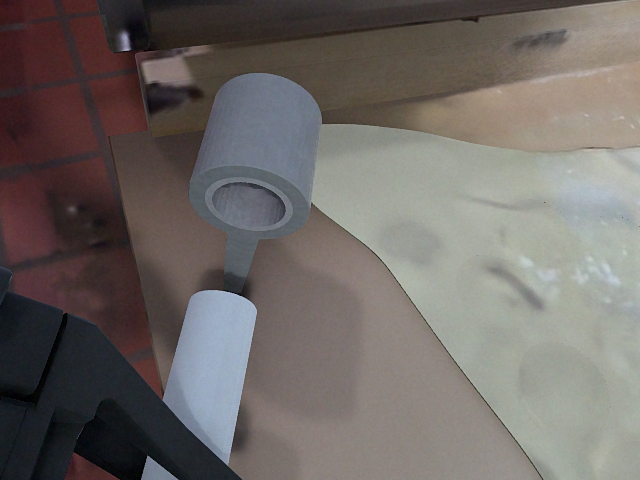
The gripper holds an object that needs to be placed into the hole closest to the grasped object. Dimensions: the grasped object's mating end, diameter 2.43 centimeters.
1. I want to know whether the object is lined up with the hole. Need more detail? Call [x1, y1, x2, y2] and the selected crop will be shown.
[30, 130, 380, 480]
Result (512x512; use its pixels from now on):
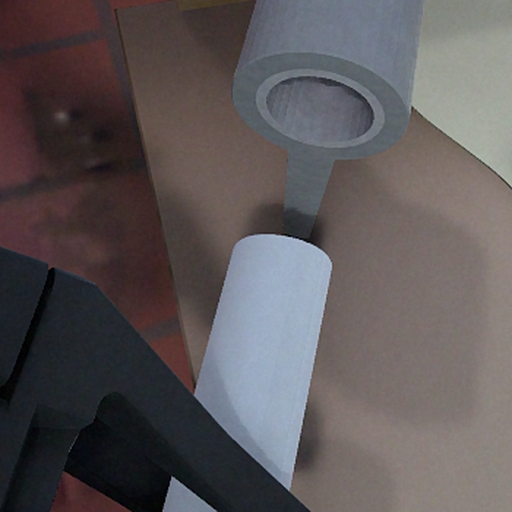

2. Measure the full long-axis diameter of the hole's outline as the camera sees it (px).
109 px

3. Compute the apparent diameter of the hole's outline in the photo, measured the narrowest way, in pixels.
63 px

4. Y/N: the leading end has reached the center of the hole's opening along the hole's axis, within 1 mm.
no

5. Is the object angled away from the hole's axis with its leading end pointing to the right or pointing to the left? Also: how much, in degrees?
right, 1°

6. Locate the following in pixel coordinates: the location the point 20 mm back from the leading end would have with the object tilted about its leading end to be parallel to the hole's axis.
(266, 334)

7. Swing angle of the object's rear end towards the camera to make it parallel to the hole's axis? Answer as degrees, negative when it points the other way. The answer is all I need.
0

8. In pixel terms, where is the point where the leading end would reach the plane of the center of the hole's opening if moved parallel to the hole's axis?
(308, 141)

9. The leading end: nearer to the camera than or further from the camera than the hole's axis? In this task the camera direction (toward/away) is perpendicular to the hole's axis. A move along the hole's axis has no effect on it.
further

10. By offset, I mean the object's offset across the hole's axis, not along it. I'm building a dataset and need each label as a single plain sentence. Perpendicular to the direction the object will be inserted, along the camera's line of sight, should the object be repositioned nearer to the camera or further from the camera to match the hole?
It should be repositioned nearer to the camera.

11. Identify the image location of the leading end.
(283, 257)

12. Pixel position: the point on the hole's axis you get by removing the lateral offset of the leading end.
(294, 231)

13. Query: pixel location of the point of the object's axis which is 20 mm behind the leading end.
(265, 334)

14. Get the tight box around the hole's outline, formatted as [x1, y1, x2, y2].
[266, 76, 374, 142]

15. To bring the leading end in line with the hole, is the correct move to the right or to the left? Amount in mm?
right, 1.3 mm

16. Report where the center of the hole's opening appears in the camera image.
(320, 111)
